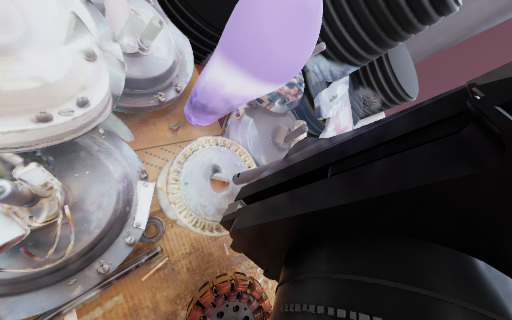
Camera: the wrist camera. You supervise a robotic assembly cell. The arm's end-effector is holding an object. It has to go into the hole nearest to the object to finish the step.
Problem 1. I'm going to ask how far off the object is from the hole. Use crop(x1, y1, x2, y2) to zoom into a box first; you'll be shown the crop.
crop(180, 110, 280, 210)
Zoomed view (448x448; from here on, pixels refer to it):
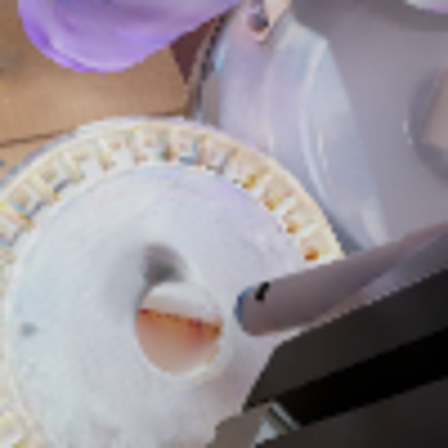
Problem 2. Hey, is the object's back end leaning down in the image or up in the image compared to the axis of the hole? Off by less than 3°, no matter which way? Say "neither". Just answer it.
neither
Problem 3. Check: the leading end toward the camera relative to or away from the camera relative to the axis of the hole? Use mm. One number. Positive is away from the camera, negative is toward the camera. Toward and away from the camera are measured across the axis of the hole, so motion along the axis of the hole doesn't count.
7.5
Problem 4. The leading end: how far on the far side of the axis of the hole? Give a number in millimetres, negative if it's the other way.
7.5
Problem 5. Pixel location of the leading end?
x=257, y=311
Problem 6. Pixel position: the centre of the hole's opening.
x=181, y=327
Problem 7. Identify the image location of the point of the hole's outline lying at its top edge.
x=170, y=280
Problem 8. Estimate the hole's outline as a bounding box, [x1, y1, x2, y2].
[135, 280, 224, 376]
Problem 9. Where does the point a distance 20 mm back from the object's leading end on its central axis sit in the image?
x=297, y=301
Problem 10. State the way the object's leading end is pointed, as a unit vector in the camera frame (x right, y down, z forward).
[-0.56, 0.21, 0.80]
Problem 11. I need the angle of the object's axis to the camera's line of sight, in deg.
30°
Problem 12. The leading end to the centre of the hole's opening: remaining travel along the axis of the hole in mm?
Can't tell exactly from this far: about 14 to 41 mm. A closer look would help.
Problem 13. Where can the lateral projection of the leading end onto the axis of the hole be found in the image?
x=232, y=315
